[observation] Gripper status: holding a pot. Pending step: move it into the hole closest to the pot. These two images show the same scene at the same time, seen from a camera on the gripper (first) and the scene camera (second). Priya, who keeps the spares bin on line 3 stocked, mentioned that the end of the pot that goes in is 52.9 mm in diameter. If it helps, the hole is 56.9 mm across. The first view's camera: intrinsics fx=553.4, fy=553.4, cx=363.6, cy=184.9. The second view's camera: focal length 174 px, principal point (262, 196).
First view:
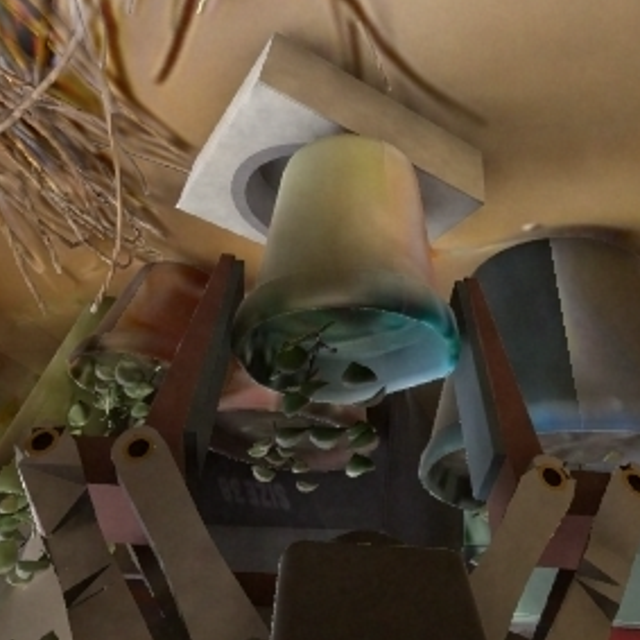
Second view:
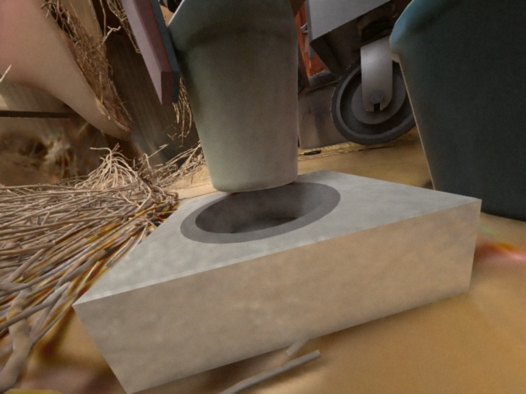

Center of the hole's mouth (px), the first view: (313, 204)
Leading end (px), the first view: (350, 178)
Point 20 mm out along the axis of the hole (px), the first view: (305, 242)
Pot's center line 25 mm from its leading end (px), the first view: (348, 231)
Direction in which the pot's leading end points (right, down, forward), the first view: [0.00, -0.74, 0.67]
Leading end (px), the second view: (256, 183)
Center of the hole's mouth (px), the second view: (259, 202)
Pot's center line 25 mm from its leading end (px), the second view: (250, 140)
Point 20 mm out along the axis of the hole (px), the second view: (249, 158)
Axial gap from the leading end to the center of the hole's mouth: 4 mm
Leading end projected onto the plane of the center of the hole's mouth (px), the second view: (257, 189)
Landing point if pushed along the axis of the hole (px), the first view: (351, 171)
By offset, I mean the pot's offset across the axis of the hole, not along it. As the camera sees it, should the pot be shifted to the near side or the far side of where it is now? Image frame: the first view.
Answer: the far side
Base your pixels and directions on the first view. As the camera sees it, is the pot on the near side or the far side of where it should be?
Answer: the near side
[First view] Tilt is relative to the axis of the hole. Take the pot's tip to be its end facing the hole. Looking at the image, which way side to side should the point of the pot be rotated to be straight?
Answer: Right
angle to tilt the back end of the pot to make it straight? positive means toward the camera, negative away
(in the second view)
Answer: +2.5°
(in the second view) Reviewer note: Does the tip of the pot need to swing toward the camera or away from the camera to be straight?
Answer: The tip needs to swing 2.5° away from the camera.
